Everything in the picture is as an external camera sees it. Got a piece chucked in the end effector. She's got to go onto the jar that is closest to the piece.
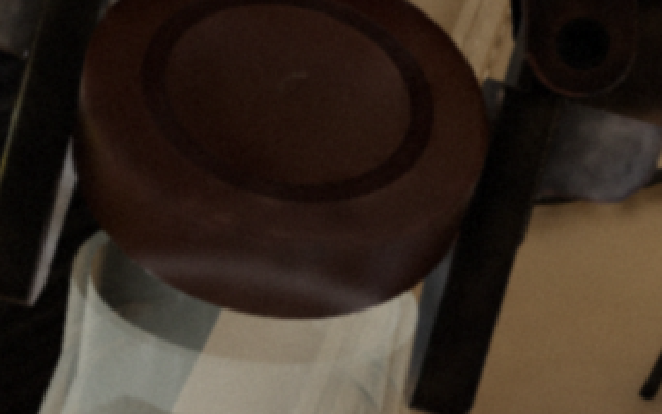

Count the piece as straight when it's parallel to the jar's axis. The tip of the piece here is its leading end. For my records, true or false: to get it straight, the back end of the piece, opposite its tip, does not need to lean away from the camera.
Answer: False

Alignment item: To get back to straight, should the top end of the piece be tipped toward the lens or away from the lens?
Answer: The top end should be tipped 23° away from the lens.

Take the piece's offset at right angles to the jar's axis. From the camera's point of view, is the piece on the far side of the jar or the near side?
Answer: The far side

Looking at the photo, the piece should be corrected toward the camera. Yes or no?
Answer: Yes

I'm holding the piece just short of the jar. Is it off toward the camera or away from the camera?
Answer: It's off away from the camera.

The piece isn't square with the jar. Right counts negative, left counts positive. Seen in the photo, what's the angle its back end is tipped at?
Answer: -4°
